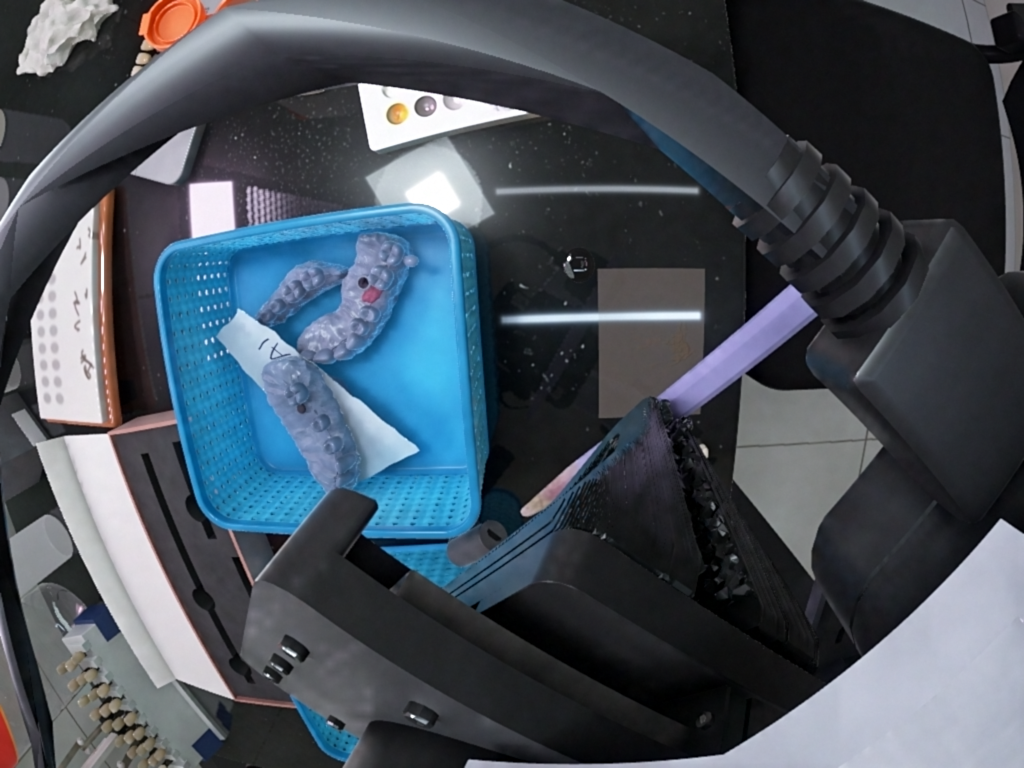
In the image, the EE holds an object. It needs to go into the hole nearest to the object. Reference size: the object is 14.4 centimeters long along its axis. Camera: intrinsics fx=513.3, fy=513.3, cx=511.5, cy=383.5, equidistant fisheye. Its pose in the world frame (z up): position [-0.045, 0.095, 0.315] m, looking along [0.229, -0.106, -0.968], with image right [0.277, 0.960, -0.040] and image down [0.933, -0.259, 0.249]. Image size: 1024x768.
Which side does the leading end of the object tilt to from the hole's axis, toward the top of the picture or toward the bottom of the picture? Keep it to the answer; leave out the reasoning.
down
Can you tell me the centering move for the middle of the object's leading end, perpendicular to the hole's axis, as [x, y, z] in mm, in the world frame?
[1.8, 0.1, 1.5]
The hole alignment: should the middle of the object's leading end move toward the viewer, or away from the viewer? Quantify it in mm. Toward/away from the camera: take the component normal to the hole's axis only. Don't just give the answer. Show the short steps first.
Leading end at [523, 514], hole at [493, 535]
Gap along the axis ≈ 22.8 mm
Pushed straight in, it lands at [492, 530]
Its miss has a component of 1.5 px away from the viewer
Scale that way ≈ 1.88 px/mm
Offset = 1.5 / 1.88 = 0.8 mm
Answer: 0.8 mm toward
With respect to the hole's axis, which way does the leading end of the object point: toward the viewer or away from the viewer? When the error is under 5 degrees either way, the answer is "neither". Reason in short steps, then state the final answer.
If it were straight, the object would be seen about 40° from end-on
It's seen about 33° from end-on
Its rear end leans 40 - 33 = 7° toward the viewer, so its leading end points away from the viewer
Answer: away
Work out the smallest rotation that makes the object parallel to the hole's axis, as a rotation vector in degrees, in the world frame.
[-6, 0, -6]
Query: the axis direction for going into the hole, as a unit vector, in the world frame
[0.46, -0.73, -0.51]
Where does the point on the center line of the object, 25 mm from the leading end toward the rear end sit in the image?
[555, 492]
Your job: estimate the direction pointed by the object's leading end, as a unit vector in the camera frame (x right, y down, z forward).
[-0.44, 0.51, 0.74]
